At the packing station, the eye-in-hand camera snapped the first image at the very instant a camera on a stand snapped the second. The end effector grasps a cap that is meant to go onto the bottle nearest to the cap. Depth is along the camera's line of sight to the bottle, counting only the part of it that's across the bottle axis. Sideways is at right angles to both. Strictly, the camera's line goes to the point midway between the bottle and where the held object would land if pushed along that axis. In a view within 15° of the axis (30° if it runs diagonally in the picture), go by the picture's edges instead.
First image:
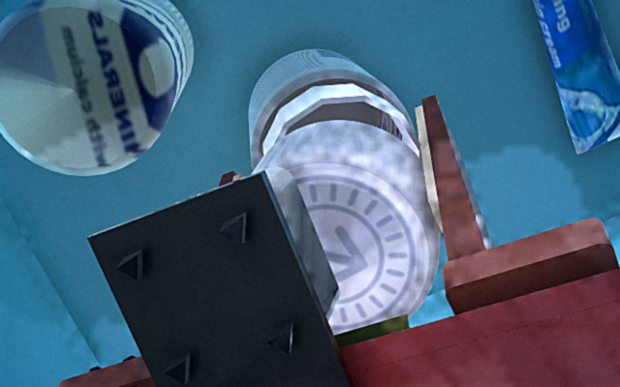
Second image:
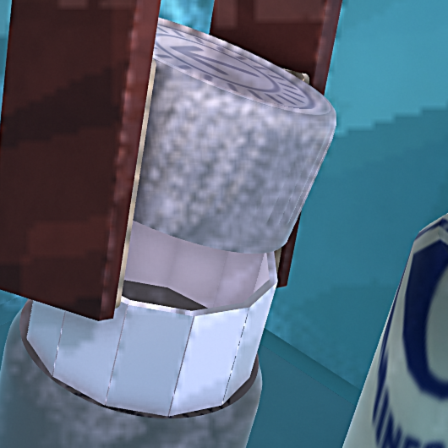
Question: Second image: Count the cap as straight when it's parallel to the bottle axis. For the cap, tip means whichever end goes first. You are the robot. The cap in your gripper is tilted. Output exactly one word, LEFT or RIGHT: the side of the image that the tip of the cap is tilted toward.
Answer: LEFT

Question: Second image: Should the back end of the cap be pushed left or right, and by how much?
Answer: Left, 9°

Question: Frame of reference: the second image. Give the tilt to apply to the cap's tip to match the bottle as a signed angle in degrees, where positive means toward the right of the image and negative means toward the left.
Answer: +9°

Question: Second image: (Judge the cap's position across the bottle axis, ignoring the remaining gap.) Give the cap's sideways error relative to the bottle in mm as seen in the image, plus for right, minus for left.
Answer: -2 mm

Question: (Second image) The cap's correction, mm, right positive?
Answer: 2 mm

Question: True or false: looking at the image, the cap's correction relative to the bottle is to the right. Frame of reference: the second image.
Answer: True

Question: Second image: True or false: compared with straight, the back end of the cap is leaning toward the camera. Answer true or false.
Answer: false

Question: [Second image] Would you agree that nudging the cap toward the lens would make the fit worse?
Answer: No
